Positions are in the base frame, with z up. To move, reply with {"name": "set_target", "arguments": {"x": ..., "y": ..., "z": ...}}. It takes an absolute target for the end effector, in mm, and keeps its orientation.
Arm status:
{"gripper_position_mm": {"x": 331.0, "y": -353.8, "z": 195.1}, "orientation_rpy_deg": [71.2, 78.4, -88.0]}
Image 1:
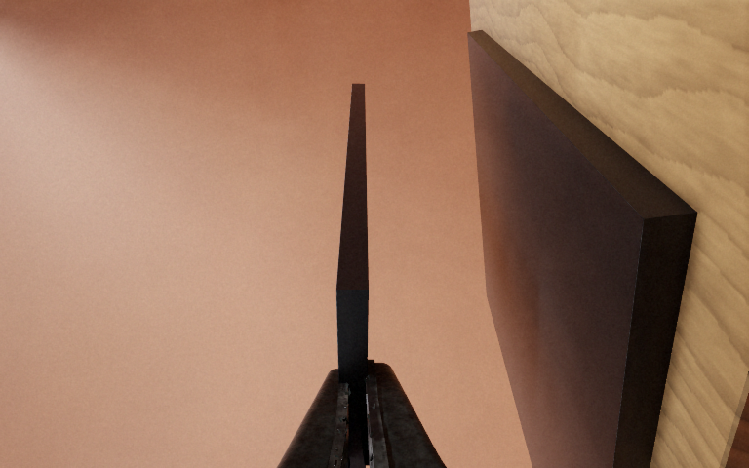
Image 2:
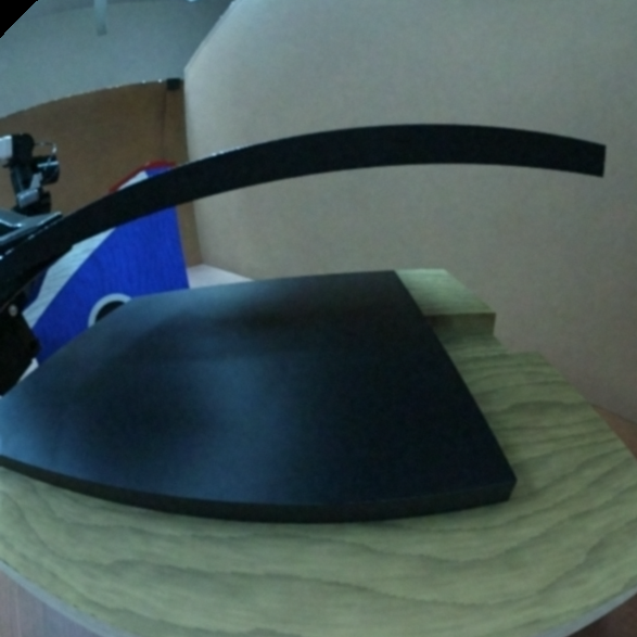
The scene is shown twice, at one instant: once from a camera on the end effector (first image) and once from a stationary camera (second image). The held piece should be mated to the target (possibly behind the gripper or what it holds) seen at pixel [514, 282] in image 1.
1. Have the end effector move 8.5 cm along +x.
{"name": "set_target", "arguments": {"x": 416.0, "y": -353.8, "z": 195.1}}
